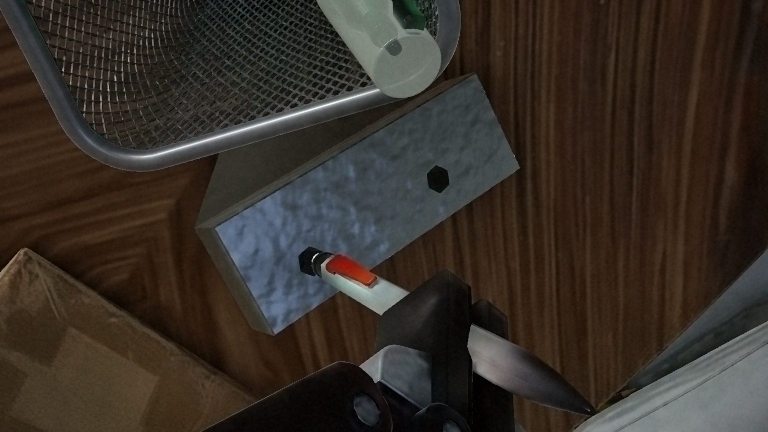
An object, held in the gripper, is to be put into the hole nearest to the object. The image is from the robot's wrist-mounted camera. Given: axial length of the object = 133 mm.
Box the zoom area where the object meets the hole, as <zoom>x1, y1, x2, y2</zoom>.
<zoom>260, 190, 390, 320</zoom>
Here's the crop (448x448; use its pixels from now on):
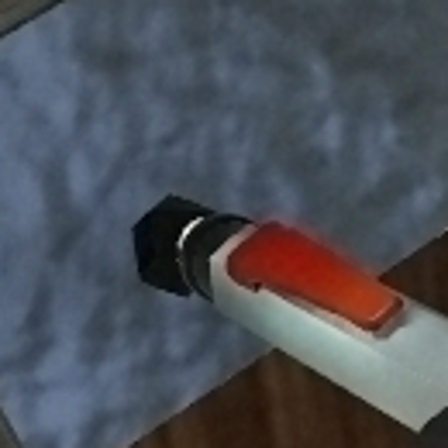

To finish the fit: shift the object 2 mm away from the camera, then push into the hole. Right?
No. Tilt the object's tail end 8.7° up in the image and 4.7° away from the camera, pivoting on its leading end. Then make that move, and slide it straight in.

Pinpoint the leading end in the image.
(210, 250)

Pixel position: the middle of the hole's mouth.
(178, 245)

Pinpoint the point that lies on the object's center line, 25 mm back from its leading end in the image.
(308, 304)

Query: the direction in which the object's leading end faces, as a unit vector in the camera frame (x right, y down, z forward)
[-0.38, -0.12, 0.92]

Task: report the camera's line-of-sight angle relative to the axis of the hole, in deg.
23.2

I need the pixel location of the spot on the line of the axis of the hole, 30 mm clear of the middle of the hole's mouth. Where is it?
(323, 255)

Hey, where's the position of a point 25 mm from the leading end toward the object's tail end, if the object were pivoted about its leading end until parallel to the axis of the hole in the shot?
(337, 259)

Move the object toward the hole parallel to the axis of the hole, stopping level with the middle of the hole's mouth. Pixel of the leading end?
(161, 246)
